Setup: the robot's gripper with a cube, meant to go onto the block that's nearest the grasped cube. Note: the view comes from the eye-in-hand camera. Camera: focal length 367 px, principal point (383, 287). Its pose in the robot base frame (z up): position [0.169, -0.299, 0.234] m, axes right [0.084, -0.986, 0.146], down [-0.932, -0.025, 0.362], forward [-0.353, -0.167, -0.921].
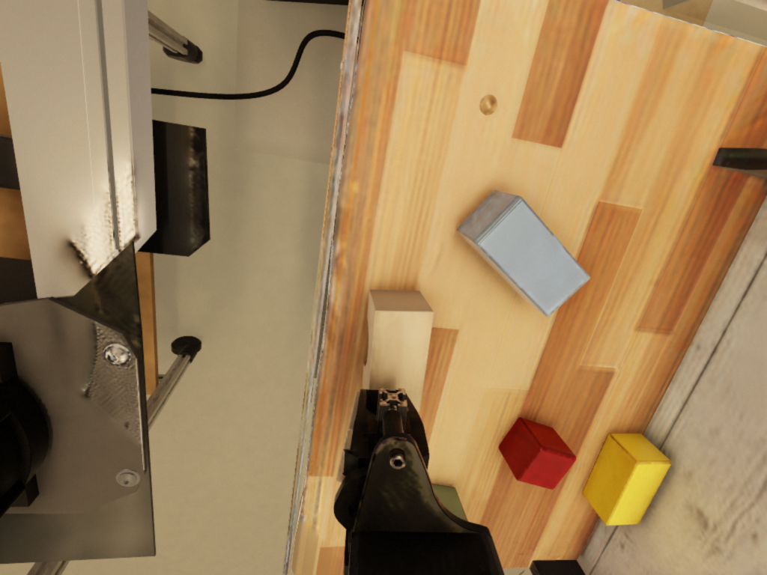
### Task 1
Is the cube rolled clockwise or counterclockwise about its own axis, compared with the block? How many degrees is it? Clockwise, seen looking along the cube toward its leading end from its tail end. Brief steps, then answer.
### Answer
Across its leading end, its midline runs from (350, 414) to (405, 426)
Matched to the block, that would run from (350, 417) to (405, 423)
So it's rolled about 8° clockwise
Answer: 8° clockwise
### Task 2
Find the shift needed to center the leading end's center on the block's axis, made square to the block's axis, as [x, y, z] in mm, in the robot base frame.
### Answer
[29.3, -9.4, 0.0]
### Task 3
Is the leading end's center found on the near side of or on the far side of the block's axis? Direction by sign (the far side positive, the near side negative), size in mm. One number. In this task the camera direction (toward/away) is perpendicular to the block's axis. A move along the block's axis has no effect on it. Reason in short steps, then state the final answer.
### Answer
Leading end at (378, 420), block at (399, 365)
Gap along the axis ≈ 6.0 mm
Pushed straight on, it lands at (376, 412)
Its miss has a component of 39.7 px to the far side
Scale that way ≈ 1.56 px/mm
Offset = 39.7 / 1.56 = 25.4 mm
Answer: 25.4
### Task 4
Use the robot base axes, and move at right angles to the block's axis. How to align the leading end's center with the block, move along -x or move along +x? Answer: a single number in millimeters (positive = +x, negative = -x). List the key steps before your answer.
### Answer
Move right ≈ 17.5 mm, along [0.29, -0.96, 0.00]
Move to the far side ≈ -25.4 mm, along [-0.96, -0.29, 0.00]
x: 17.5 × 0.29 + -25.4 × -0.96 = 29.5 mm
Answer: 29.5
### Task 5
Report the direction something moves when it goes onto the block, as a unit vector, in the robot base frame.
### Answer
[0.00, 0.00, -1.00]
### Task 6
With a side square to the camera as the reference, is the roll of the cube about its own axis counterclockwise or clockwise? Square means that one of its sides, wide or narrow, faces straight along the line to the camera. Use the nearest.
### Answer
clockwise
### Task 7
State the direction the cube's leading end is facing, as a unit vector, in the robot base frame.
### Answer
[-0.04, -0.19, -0.98]
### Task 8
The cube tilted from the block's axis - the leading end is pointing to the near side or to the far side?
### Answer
far side
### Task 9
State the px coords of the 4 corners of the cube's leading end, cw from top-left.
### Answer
(356, 390), (412, 402), (398, 449), (345, 437)
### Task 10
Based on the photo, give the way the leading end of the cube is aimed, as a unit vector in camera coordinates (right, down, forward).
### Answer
[0.04, -0.31, 0.95]
